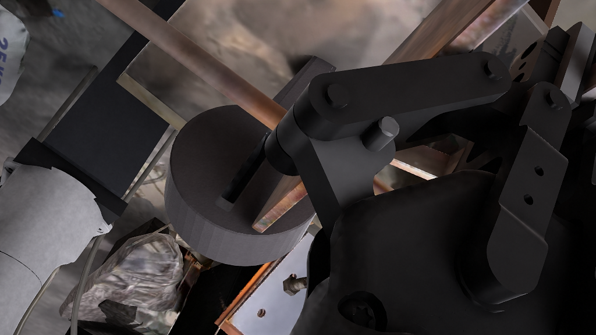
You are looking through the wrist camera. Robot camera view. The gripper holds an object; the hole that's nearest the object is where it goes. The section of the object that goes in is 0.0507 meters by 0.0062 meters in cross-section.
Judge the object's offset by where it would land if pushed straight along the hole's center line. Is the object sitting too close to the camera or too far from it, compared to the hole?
Too close
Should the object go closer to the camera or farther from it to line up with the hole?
Farther
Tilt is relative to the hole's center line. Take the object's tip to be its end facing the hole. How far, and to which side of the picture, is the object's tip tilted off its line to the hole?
9° to the left
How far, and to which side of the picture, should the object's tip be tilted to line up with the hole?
9° to the right
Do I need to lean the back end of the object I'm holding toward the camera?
No.
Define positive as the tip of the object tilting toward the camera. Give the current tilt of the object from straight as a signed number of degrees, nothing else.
-8
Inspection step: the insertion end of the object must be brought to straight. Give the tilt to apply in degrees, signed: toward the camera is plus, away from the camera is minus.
8°
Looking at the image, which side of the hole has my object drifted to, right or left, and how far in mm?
Right, 18.5 mm
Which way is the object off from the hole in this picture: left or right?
right
